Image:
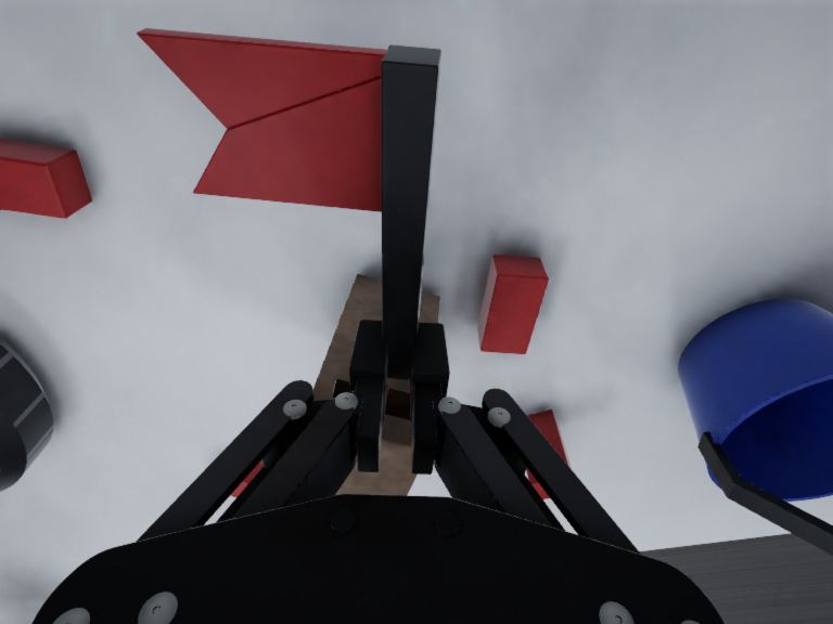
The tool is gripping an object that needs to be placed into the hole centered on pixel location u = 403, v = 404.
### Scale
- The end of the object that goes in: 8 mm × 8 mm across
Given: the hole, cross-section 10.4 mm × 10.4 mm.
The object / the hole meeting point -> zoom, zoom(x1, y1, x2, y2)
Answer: zoom(260, 240, 490, 470)
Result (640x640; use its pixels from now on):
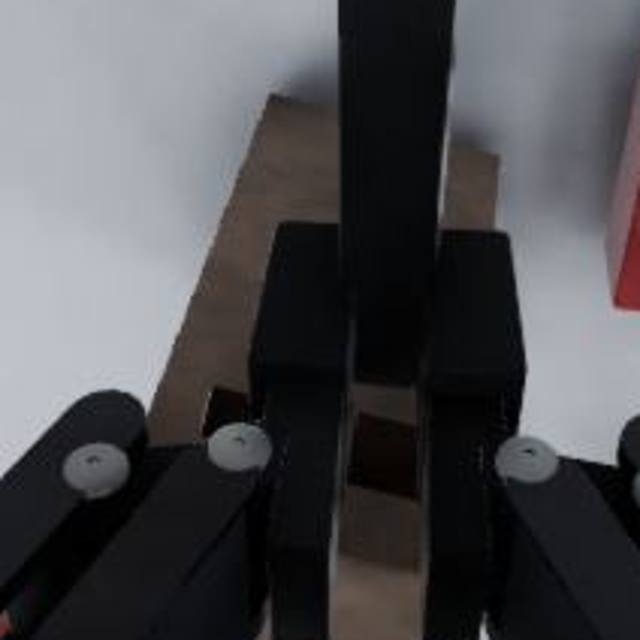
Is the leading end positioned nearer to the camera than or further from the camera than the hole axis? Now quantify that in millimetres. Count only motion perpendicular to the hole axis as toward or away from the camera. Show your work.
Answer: Leading end at (386, 363), hole at (397, 457)
Gap along the axis ≈ 19.4 mm
Pushed straight in, it lands at (343, 488)
Its miss has a component of 47.7 px nearer to the camera
Scale that way ≈ 7.2 px/mm
Offset = 47.7 / 7.2 = 6.6 mm
=> nearer, 6.6 mm
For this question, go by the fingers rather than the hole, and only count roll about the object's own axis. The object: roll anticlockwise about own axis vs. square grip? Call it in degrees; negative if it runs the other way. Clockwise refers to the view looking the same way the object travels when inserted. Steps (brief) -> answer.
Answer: Across its leading end, its midline runs from (353, 360) to (420, 367)
Square in the fingers, that would run from (353, 362) to (420, 365)
So it's rolled about 5° clockwise
=> -5
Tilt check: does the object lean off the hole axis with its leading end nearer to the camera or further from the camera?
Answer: further
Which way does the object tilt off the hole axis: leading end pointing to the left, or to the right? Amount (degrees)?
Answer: right, 10°
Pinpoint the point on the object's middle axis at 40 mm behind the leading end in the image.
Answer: (400, 35)
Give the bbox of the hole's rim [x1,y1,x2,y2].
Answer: [344, 411, 446, 506]
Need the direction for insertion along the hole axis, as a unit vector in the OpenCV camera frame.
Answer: [-0.26, 0.76, 0.59]
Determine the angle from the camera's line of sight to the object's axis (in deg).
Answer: 36°
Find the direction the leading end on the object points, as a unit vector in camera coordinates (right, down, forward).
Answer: [-0.05, 0.69, 0.72]
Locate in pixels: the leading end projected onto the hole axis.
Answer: (443, 335)
